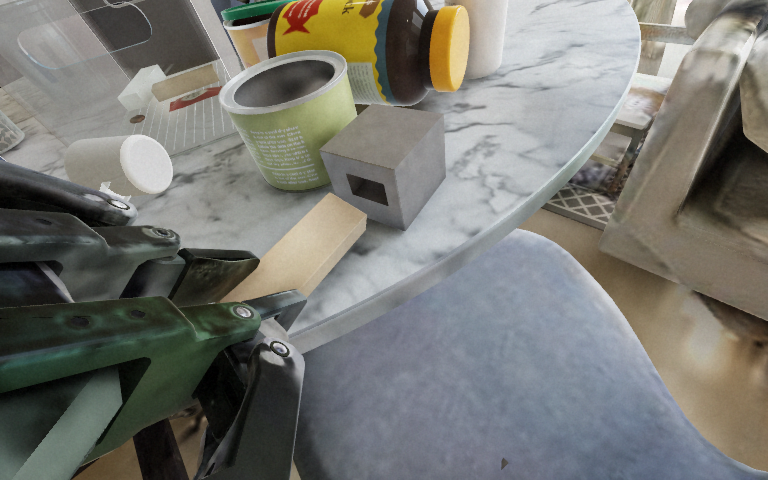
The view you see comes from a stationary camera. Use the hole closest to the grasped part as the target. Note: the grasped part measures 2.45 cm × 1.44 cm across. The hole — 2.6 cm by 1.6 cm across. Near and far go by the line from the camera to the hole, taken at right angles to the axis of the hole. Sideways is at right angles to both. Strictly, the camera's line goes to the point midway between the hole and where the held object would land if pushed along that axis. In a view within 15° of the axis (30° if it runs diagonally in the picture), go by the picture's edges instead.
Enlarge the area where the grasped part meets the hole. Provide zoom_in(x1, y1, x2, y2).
zoom_in(230, 120, 450, 340)
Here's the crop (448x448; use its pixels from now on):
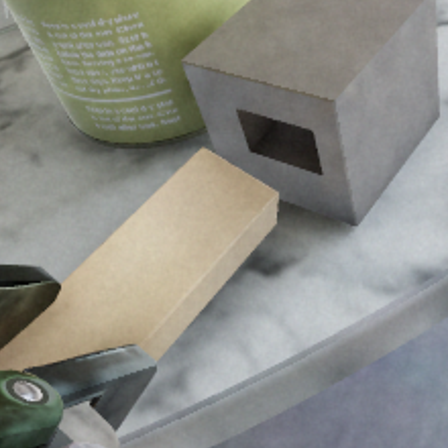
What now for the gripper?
Turn the grasped part 18° counterclockwise, as seen from its rear end. Shift the grasped part 1.8 mm towards the camera. Then slide it straight in.
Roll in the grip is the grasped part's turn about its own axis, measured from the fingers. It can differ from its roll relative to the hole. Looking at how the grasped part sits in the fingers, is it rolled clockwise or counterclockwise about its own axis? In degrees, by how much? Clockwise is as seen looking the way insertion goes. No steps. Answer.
Counterclockwise, 2°
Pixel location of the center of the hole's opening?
(279, 141)
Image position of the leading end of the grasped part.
(240, 184)
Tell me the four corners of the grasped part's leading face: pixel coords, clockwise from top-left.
(202, 144), (280, 191), (277, 223), (205, 178)
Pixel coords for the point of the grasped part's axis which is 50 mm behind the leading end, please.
(107, 326)
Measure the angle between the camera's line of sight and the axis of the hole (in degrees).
57°
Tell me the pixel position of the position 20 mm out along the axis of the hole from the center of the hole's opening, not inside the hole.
(235, 189)
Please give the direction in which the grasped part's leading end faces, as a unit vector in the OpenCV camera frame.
[0.55, -0.68, 0.48]
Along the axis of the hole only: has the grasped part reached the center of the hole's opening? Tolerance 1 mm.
No
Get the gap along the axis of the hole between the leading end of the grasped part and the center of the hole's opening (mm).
16.9 mm
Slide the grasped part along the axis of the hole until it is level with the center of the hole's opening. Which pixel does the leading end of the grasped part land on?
(277, 145)
